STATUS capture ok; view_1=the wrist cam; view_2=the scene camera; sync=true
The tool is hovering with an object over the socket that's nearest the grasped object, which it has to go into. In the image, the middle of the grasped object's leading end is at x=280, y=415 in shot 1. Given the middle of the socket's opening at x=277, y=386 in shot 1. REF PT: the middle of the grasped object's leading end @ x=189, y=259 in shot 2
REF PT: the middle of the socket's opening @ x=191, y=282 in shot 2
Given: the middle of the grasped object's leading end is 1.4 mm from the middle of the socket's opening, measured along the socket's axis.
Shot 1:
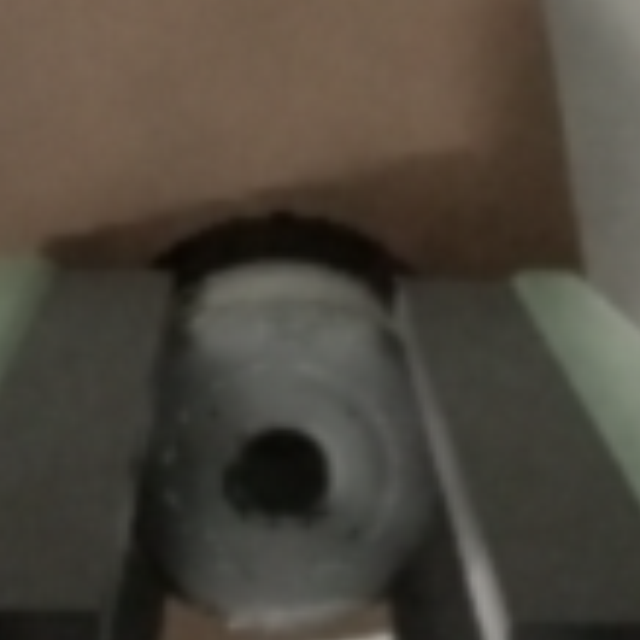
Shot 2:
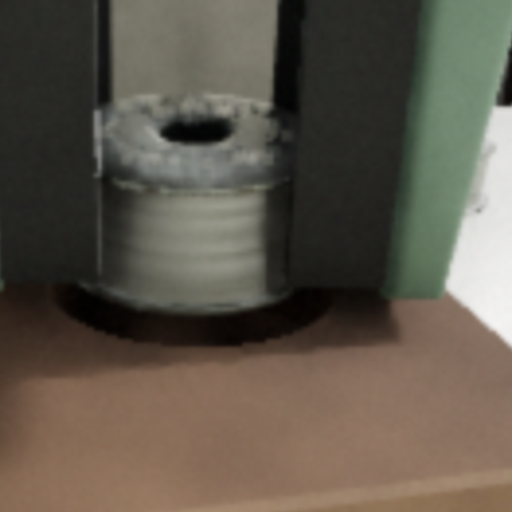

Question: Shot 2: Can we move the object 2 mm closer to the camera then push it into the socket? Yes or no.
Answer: No. Tilt the object's rear end 5° farther from the camera, pivoting on its leading end. Then make that move, and guide it straight in.

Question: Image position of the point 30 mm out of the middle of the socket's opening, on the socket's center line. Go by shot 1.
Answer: x=281, y=603

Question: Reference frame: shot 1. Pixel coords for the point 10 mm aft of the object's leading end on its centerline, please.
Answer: x=281, y=465

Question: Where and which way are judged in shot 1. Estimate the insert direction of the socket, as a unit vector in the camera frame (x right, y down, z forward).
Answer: [0.00, -0.49, 0.87]

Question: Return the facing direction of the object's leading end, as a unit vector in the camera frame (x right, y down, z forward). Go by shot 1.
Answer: [0.00, -0.42, 0.91]

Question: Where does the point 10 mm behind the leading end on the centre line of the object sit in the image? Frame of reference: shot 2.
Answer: x=193, y=150

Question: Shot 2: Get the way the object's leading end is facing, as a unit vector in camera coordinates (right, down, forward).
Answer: [-0.02, 0.87, 0.50]

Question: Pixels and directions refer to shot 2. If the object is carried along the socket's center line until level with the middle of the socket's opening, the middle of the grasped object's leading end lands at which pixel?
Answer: x=189, y=275

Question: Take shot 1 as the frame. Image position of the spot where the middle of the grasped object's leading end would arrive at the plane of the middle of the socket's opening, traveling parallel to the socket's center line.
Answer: x=279, y=407
